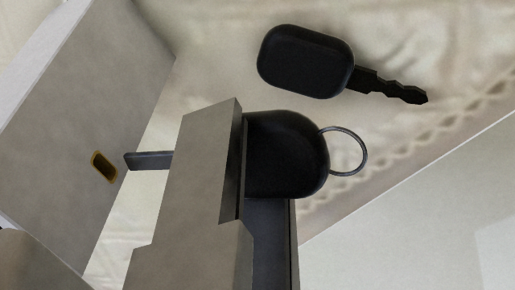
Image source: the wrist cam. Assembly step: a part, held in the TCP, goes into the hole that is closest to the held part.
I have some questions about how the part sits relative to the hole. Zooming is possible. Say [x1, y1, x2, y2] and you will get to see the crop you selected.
[60, 90, 200, 230]
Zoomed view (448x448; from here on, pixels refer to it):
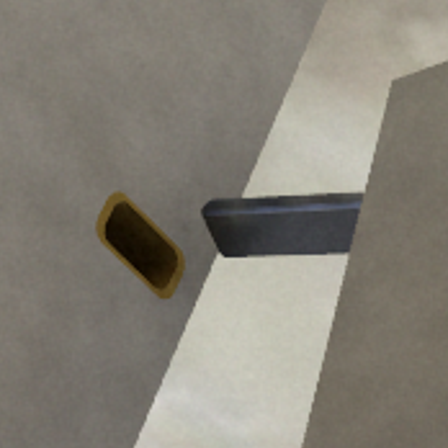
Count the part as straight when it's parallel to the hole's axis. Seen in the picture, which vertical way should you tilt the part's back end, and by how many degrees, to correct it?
Up, 15°
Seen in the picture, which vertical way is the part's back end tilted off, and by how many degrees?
Down, 15°
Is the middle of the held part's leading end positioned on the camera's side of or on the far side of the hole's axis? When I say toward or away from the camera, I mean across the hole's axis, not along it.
far side
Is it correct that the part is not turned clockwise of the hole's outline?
No
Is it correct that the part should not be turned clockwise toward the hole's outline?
Yes
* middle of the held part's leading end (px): [214, 228]
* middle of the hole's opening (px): [141, 245]
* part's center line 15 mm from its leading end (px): [338, 223]
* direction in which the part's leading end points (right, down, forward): [-0.88, 0.05, 0.47]
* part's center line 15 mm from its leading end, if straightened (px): [332, 181]
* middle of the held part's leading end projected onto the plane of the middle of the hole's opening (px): [182, 241]
